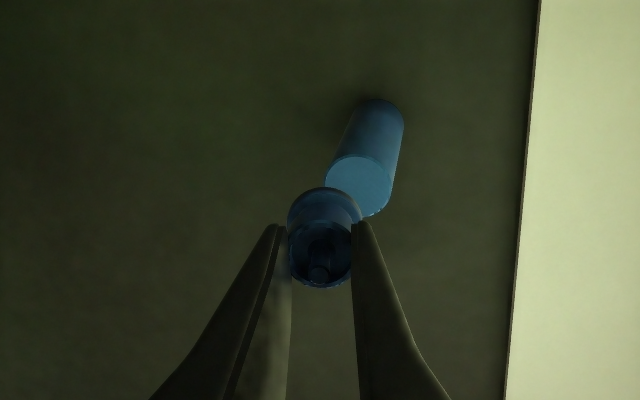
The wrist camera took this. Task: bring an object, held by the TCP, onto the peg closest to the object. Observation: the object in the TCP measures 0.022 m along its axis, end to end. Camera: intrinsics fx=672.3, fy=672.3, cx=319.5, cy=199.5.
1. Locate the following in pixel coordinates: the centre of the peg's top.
[356, 187]

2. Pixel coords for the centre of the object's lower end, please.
[324, 220]

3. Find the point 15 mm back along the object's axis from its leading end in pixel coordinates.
[321, 256]

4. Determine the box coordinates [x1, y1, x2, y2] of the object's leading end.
[287, 185, 362, 254]

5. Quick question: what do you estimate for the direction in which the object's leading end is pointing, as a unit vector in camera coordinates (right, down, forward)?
[0.05, -0.37, 0.93]

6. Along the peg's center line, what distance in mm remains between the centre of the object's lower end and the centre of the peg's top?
28.1 mm

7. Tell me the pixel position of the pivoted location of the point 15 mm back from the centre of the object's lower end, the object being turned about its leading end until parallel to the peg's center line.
[310, 258]

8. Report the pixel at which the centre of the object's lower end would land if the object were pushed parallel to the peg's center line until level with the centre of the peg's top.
[344, 169]

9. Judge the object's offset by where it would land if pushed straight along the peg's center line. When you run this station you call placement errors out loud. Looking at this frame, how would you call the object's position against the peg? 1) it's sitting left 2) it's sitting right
1

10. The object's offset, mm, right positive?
-4.0 mm

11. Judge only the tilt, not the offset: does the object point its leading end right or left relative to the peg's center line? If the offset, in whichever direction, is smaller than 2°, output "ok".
Left

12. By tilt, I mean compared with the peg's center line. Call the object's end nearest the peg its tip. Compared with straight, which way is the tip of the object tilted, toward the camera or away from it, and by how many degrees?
Away from the camera, 4°

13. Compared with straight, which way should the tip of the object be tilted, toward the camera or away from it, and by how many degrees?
Toward the camera, 4°

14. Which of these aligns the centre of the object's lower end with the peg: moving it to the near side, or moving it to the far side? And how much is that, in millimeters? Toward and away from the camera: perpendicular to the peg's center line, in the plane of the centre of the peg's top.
3.3 mm to the far side

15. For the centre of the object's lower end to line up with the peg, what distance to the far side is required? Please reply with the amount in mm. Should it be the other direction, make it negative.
3.3
